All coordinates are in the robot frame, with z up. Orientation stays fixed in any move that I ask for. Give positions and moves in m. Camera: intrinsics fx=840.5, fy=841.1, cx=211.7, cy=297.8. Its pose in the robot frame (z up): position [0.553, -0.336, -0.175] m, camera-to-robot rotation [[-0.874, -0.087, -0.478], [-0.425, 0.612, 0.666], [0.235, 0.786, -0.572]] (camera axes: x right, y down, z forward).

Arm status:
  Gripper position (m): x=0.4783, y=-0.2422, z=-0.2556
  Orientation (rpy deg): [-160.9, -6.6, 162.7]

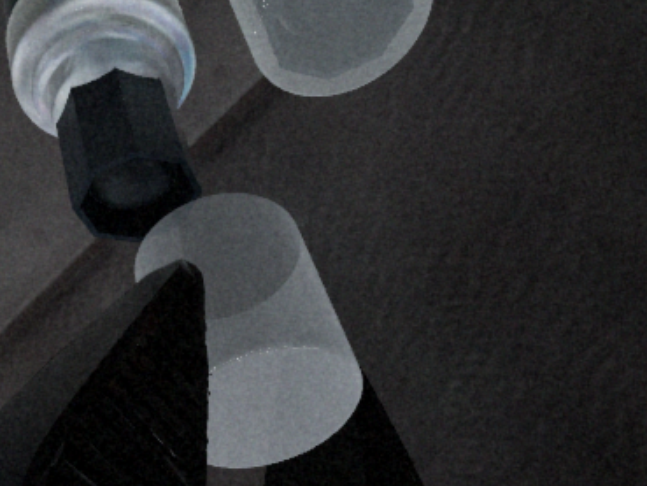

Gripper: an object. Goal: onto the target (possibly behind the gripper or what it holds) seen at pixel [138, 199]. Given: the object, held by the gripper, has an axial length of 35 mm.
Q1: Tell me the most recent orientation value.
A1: [-160.9, -6.6, 162.7]
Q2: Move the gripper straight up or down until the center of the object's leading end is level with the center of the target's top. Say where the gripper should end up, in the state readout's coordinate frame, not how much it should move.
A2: x=0.4783, y=-0.2422, z=-0.2749
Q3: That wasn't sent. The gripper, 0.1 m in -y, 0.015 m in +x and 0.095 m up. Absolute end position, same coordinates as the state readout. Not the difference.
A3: x=0.4933, y=-0.3422, z=-0.1606
